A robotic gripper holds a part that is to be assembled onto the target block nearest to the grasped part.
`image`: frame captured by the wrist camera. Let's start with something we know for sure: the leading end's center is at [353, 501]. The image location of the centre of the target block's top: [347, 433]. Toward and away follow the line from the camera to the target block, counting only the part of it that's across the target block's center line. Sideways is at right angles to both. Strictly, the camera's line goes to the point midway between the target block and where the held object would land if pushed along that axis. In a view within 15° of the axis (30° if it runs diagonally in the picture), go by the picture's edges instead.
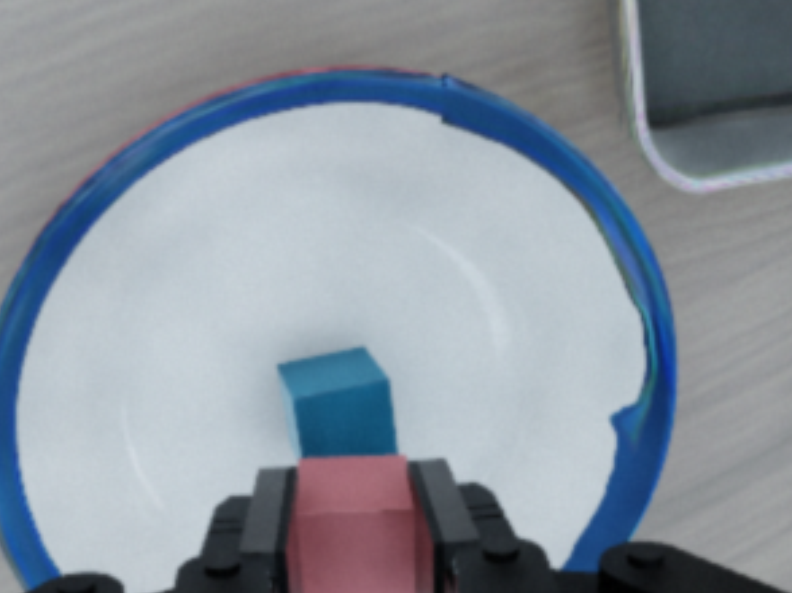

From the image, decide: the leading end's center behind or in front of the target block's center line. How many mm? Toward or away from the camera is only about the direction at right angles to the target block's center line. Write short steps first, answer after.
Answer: Leading end at [353, 501], target block at [347, 433]
Gap along the axis ≈ 15.2 mm
Pushed straight on, it lands at [336, 465]
Its miss has a component of 23.2 px away from the viewer
Scale that way ≈ 4.26 px/mm
Offset = 23.2 / 4.26 = 5.4 mm
=> 5.4 mm behind
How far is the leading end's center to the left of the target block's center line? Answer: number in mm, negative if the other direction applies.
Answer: 5.2
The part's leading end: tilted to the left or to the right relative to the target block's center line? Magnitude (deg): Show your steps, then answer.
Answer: Leading end at [353, 501]
20 mm back along its center line: [356, 559]
If it were straight, that would be at [381, 557]
The difference has a component of 23.0 px to the left
At about 5.86 px/mm, that's 23.0 / 5.86 = 3.9 mm
Its rear end leans asin(3.9 / 20) = 11° that way, so its leading end points to the right
=> 11 degrees right
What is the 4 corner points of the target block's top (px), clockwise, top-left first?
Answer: [291, 398], [390, 377], [400, 465], [306, 487]
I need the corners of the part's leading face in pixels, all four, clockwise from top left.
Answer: [297, 457], [407, 453], [406, 542], [303, 546]
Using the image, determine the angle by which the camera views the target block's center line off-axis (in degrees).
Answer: 29
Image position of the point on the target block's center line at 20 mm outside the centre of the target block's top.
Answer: [373, 478]
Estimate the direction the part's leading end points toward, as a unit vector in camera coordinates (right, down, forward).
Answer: [-0.01, -0.29, 0.96]
